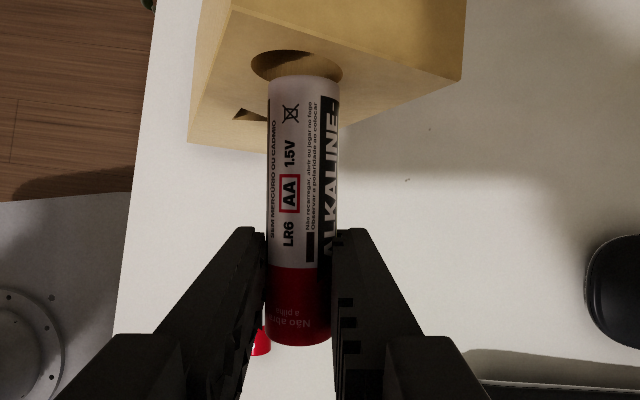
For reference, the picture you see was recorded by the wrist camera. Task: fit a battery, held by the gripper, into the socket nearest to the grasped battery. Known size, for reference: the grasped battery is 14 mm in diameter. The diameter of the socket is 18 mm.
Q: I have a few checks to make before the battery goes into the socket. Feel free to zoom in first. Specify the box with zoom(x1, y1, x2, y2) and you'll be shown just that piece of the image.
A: zoom(130, 0, 520, 390)
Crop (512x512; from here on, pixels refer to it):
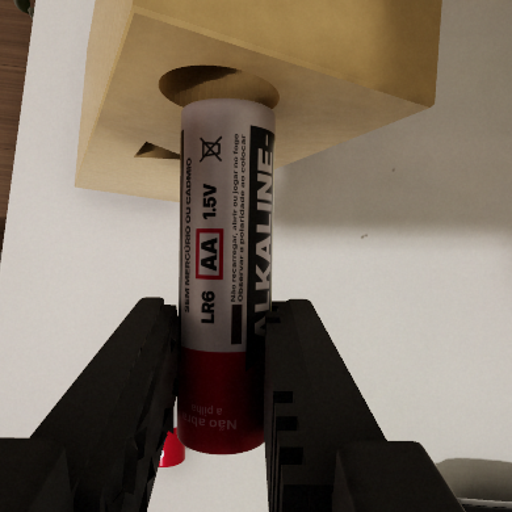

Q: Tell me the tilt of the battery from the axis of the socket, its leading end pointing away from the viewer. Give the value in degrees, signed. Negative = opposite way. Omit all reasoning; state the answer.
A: -3.2
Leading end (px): (228, 111)
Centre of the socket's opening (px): (219, 94)
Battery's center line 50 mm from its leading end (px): (223, 441)
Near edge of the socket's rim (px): (221, 66)
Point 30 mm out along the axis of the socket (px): (202, 295)
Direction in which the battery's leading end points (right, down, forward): [0.02, -1.00, -0.03]
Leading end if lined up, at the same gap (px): (218, 110)
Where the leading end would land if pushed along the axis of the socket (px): (229, 95)
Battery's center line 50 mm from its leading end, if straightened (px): (200, 449)
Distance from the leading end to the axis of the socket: 2 mm
